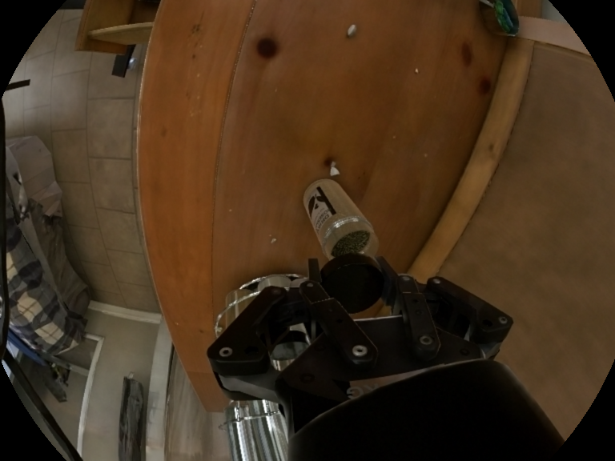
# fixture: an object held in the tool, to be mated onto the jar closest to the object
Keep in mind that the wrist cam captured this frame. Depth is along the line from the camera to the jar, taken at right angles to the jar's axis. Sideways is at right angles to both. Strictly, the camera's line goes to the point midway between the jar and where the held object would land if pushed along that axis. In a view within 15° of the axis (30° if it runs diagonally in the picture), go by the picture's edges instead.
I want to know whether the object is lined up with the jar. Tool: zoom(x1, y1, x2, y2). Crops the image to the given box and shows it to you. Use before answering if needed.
zoom(260, 200, 400, 340)
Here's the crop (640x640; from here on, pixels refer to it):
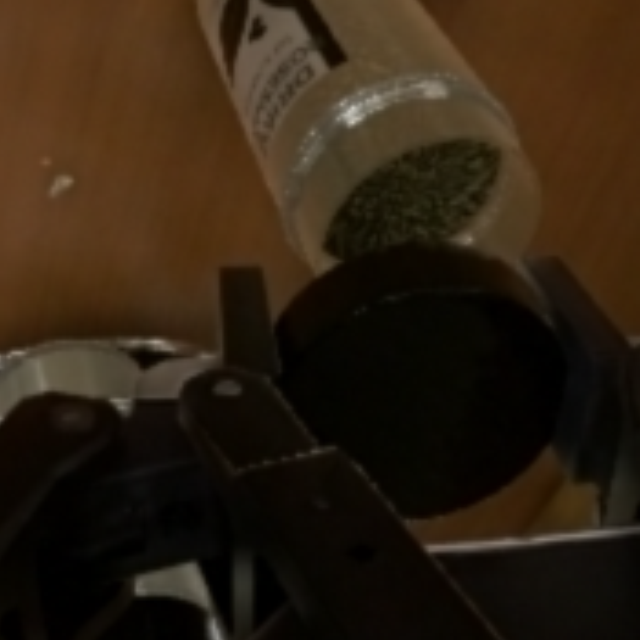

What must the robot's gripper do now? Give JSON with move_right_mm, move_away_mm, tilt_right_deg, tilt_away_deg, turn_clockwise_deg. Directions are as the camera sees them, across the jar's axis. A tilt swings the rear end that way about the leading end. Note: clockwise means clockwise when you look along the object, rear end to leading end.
{"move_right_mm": 12.8, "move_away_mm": -3.9, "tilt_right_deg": 4, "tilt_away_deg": 12, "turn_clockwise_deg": 0}

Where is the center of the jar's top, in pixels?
(431, 235)

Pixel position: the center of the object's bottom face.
(406, 364)

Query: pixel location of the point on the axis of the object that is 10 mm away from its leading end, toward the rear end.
(419, 407)

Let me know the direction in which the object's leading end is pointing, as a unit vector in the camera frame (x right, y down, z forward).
[-0.05, -0.44, 0.90]

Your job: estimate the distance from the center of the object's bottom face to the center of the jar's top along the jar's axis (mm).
18 mm

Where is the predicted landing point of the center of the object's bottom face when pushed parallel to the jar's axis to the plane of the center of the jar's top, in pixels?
(369, 286)
